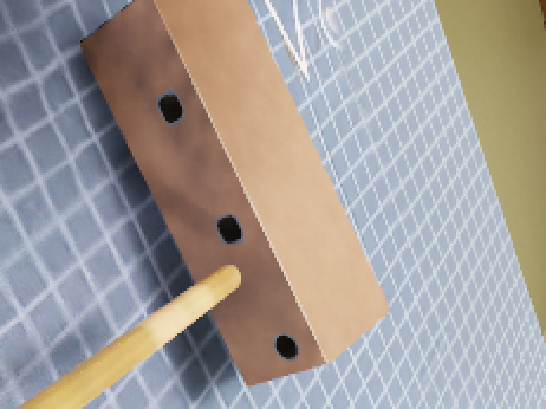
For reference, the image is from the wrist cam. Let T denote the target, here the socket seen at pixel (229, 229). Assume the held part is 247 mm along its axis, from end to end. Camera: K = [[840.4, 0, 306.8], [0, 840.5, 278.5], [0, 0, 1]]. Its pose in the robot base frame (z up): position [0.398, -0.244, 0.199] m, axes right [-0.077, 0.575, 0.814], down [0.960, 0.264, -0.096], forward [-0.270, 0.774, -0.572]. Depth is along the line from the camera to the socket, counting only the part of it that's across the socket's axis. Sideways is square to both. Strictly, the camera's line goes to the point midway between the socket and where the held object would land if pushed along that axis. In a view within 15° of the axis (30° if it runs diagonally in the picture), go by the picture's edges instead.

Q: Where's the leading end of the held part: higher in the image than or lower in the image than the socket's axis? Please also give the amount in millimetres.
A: 11.8 mm lower
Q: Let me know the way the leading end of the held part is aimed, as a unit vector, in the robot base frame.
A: [-0.52, 0.80, -0.28]
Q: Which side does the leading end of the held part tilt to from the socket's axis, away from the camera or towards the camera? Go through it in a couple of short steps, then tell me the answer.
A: If it were straight, the held part would be seen about 42° from end-on
It's seen about 26° from end-on
Its tail end leans 42 - 26 = 16° towards the camera, so its leading end points away from the camera
Answer: Away
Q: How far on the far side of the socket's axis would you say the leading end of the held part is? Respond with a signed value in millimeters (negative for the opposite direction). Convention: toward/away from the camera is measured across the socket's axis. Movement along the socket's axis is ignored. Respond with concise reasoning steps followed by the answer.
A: Leading end at (231, 275), socket at (229, 229)
Gap along the axis ≈ 20.8 mm
Pushed straight in, it lands at (272, 251)
Its miss has a component of 27.5 px towards the camera
Scale that way ≈ 2.57 px/mm
Offset = 27.5 / 2.57 = 10.7 mm
Answer: -10.7
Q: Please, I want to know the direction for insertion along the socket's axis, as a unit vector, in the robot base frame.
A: [-0.58, 0.81, 0.00]
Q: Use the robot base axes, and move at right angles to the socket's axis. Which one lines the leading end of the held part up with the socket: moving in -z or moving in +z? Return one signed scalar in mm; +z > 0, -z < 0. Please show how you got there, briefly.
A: Move down in the image ≈ -11.8 mm, along [0.79, 0.56, 0.26]
Move away from the camera ≈ 10.7 mm, along [0.21, 0.15, -0.97]
z: -11.8 × 0.26 + 10.7 × -0.97 = -13.4 mm
Answer: -13.4
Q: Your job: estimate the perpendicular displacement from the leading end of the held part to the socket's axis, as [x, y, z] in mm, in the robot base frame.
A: [-7.0, -5.0, -13.4]
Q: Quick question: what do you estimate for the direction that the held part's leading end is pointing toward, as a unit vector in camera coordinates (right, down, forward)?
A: [0.27, -0.26, 0.93]
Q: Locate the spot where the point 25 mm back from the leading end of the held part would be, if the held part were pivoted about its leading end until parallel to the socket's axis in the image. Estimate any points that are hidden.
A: (173, 308)
